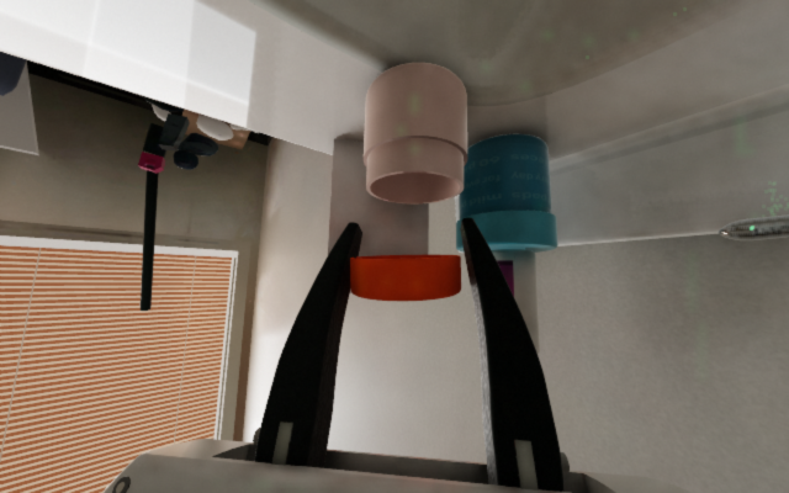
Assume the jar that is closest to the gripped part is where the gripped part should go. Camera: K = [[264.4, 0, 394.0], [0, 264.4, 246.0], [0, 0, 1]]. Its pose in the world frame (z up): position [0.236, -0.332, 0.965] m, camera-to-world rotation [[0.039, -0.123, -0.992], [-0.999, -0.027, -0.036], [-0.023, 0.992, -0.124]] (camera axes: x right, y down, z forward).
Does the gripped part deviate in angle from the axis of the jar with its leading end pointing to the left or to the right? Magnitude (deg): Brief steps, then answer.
Leading end at (404, 256)
10 mm back along its center line: (405, 276)
If it were straight, that would be at (404, 276)
The difference has a component of 0.7 px to the right
At about 1.98 px/mm, that's 0.7 / 1.98 = 0.4 mm
Its tail end leans asin(0.4 / 10) = 2° that way, so its leading end points to the left
=> 2° left
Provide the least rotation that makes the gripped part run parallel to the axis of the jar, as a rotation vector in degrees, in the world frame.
[-3, 7, 0]
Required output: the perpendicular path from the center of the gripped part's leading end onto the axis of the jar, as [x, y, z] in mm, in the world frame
[0.0, -4.4, 0.0]
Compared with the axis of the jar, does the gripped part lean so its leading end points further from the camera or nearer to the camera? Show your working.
If it were straight, the gripped part would be seen about 85° from end-on
It's seen about 92° from end-on
Its tail end leans 92 - 85 = 7° further from the camera, so its leading end points nearer to the camera
=> Nearer
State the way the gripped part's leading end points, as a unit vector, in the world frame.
[0.12, 0.05, -0.99]
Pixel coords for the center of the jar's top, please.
(414, 190)
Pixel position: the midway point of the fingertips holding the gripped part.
(405, 233)
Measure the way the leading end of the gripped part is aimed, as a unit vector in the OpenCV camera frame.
[-0.02, -1.00, 0.00]
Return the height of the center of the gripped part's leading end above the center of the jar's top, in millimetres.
34.9
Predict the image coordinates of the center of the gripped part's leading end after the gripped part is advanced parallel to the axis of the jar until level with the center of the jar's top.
(406, 190)
